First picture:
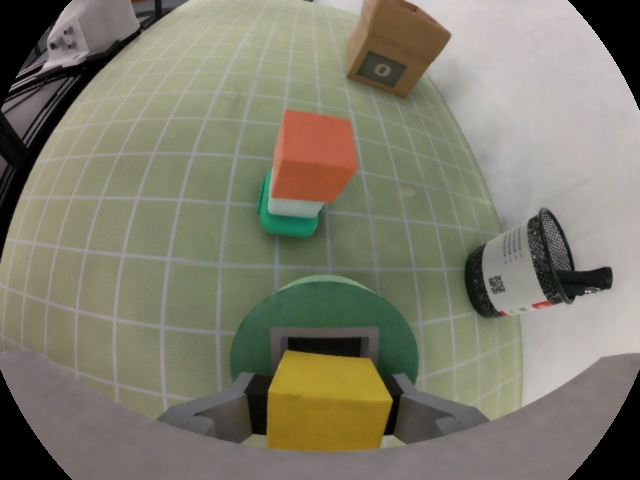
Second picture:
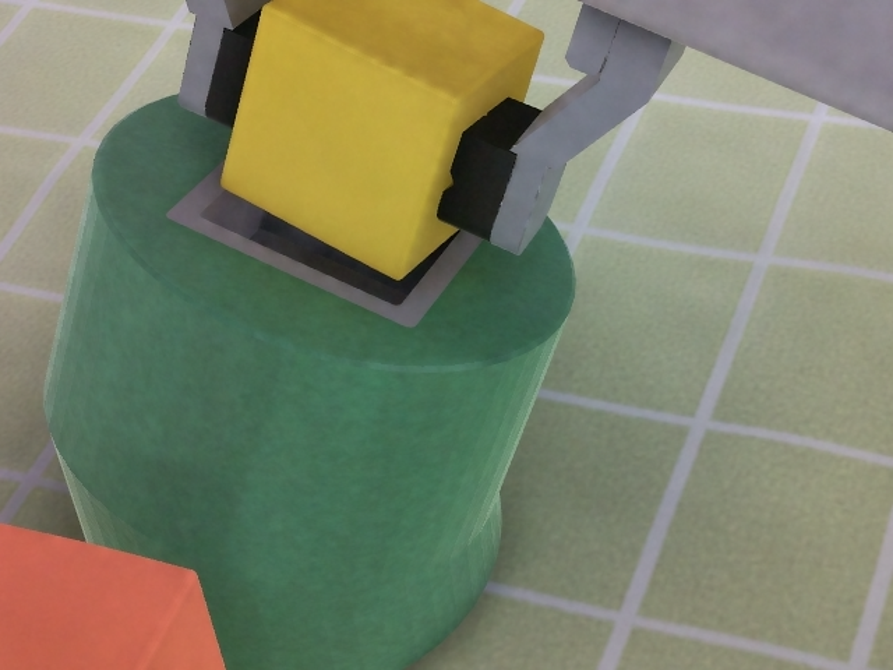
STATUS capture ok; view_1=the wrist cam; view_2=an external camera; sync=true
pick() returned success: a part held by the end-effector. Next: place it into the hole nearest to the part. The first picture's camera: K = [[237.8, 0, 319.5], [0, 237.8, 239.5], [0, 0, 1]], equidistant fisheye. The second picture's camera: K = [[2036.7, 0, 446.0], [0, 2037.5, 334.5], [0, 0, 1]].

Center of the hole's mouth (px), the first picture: [324, 377]
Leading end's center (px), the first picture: [323, 391]
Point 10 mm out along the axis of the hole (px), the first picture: [324, 389]
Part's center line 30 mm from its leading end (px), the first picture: [322, 437]
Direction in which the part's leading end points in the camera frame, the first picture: [0.02, 0.10, 1.00]
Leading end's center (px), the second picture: [358, 196]
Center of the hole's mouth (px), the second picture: [340, 214]
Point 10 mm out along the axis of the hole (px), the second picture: [356, 162]
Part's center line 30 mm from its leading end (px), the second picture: [408, 37]
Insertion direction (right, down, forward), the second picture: [-0.28, 0.79, 0.54]
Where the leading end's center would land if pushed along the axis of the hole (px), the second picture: [357, 199]
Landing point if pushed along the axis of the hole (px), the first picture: [323, 390]
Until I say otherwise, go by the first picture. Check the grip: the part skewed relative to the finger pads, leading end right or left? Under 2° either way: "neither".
neither
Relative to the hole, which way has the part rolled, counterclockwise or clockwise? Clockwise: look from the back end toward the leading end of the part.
Clockwise
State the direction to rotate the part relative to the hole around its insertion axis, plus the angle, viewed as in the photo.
counterclockwise, 6°
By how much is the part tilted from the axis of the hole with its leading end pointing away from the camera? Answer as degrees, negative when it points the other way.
0
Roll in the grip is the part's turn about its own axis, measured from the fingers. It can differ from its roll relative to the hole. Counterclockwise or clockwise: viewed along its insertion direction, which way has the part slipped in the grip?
It has slipped clockwise in the grip.
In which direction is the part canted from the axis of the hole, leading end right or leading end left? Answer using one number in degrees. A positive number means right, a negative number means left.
0
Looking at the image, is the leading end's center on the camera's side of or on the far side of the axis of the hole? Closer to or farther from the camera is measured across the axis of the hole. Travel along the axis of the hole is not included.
Far side
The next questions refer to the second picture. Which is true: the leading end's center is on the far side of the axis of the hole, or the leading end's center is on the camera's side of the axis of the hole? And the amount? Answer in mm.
Far side, 6.1 mm
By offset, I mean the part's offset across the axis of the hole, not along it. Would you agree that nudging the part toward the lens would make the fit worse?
No
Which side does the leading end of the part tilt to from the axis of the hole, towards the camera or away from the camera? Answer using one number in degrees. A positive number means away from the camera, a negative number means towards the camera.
0
